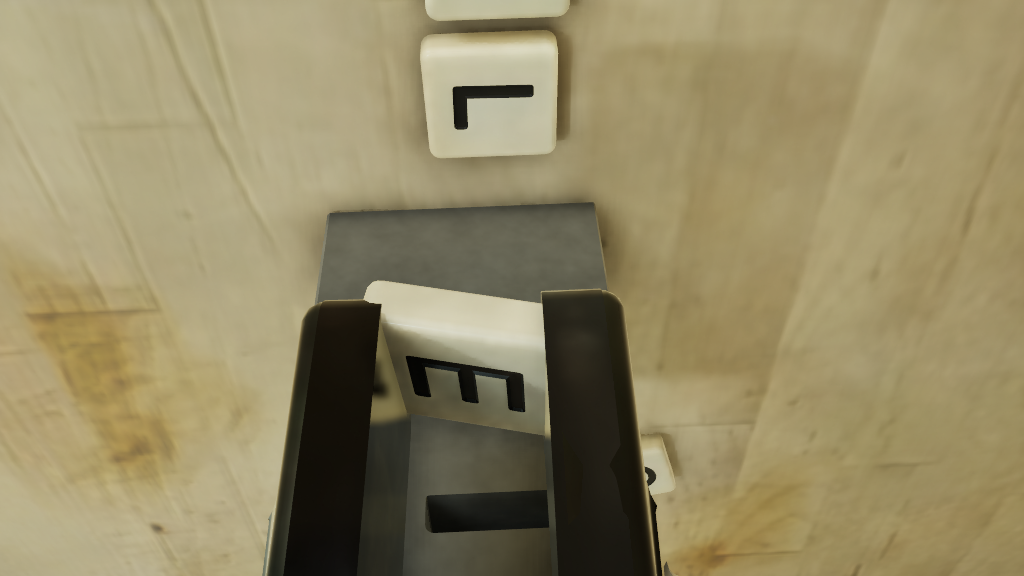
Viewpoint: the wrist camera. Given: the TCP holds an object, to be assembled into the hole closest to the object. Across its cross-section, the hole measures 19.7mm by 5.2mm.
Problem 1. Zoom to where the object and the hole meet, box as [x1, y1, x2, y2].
[260, 170, 660, 570]
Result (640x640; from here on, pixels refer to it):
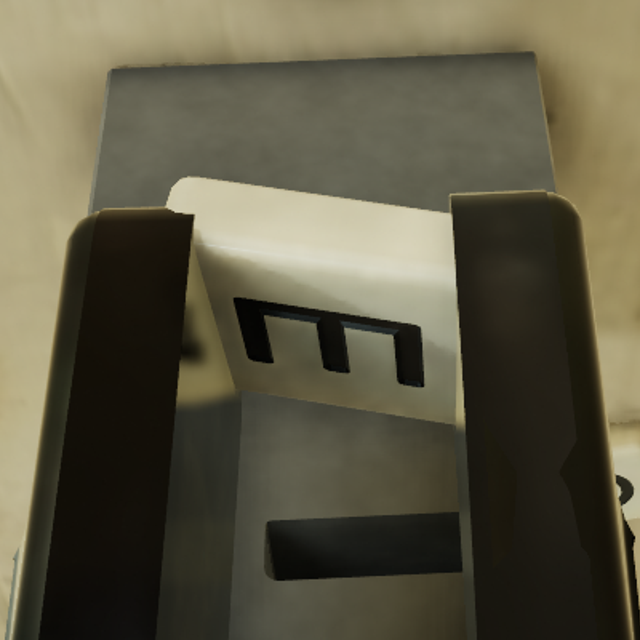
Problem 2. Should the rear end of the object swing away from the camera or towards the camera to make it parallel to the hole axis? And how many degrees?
Away, 9 degrees
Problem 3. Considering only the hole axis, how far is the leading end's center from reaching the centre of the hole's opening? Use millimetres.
21.4 mm
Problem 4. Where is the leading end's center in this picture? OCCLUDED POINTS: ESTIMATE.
[344, 380]
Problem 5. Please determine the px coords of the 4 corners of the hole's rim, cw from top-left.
[265, 520], [517, 509], [524, 569], [263, 581]
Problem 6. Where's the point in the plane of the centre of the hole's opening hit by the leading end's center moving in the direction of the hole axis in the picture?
[356, 545]
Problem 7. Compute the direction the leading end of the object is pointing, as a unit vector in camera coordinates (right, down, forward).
[0.03, 0.56, 0.83]
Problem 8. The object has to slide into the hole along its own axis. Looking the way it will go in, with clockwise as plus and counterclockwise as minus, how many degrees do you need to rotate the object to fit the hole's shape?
-13°
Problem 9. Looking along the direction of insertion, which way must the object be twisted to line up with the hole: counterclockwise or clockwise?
counterclockwise
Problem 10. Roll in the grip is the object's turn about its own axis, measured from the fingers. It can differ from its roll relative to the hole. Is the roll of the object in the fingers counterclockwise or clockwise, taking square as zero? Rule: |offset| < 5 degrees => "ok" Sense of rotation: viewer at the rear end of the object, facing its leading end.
Clockwise
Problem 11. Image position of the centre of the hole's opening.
[393, 544]
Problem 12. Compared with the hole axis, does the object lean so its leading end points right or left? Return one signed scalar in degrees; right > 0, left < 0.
+1
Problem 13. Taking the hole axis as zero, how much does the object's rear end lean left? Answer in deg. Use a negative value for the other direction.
+1
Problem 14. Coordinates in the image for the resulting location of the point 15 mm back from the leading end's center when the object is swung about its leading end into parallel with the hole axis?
[333, 229]
